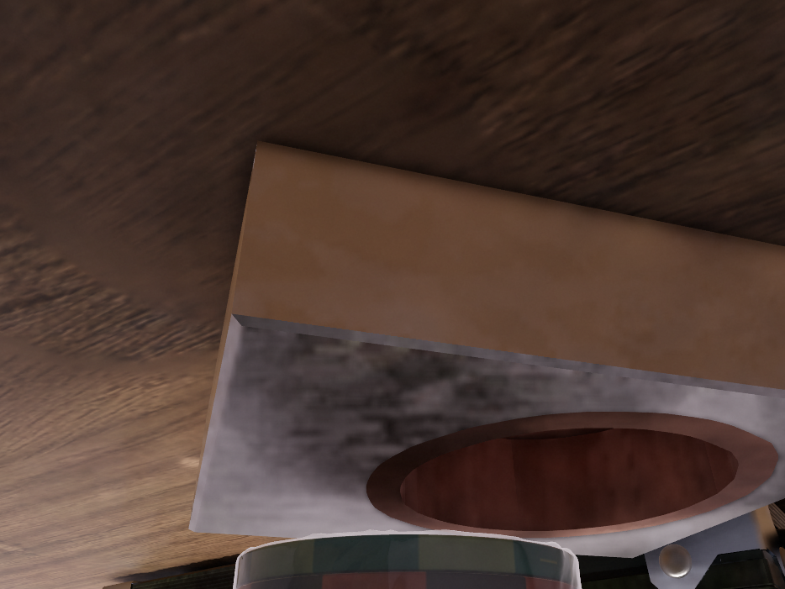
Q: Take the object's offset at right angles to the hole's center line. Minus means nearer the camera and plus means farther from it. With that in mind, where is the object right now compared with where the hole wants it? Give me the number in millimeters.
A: -5 mm
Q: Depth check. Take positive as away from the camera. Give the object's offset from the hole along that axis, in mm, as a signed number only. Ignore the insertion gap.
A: -5
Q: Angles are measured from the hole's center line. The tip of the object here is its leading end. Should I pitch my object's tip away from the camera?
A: Yes.
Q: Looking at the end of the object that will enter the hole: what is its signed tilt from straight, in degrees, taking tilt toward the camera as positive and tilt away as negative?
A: 4°
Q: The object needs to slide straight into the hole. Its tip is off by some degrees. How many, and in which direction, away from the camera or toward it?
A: 4 degrees, toward the camera.
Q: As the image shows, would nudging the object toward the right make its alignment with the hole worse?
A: No
